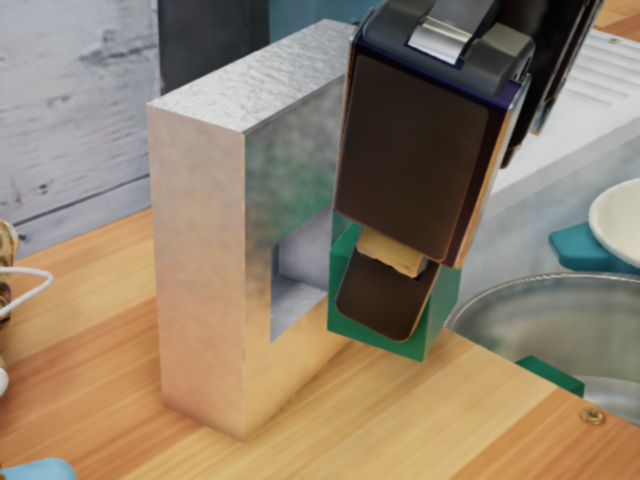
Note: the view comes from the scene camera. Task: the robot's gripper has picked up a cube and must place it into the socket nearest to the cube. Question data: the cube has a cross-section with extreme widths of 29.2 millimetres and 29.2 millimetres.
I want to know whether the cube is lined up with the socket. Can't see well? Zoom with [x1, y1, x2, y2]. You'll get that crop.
[230, 170, 490, 430]
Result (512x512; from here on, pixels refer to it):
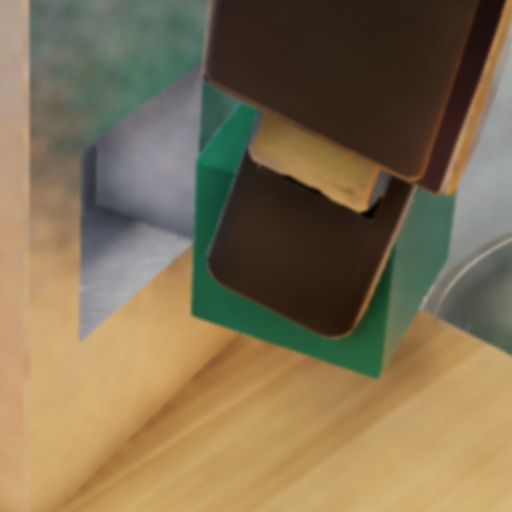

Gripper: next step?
Swing the cube's tail end 6° nearer to the camera, pivoting on its leading end. Turn it 7° clockwise, as seen from its tail end. Shift the cube 6.7 mm toward the bottom of the picture and 17.6 mm nearer to the camera. Then guide it straight in.

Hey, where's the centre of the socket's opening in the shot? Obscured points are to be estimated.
[142, 199]

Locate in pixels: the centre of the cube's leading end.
[234, 181]

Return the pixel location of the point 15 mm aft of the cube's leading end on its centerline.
[330, 212]

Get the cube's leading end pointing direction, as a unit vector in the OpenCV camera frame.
[-0.90, -0.28, 0.33]

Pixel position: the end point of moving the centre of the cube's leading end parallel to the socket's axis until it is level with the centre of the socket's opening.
[208, 172]
